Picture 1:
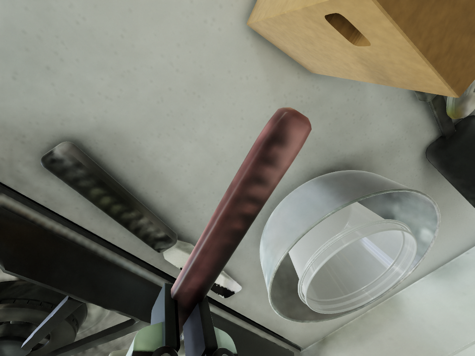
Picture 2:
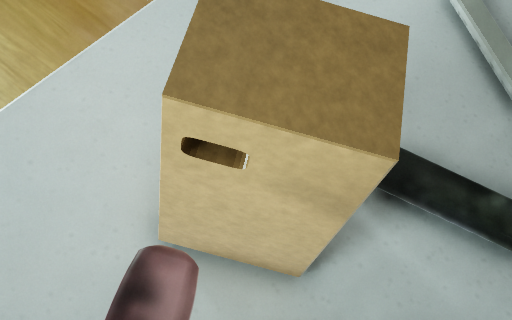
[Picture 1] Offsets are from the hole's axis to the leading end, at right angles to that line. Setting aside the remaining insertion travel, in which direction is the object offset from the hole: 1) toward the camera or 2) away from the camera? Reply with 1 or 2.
1

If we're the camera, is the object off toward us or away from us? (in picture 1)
toward us

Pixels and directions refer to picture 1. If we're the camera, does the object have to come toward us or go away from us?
away from us
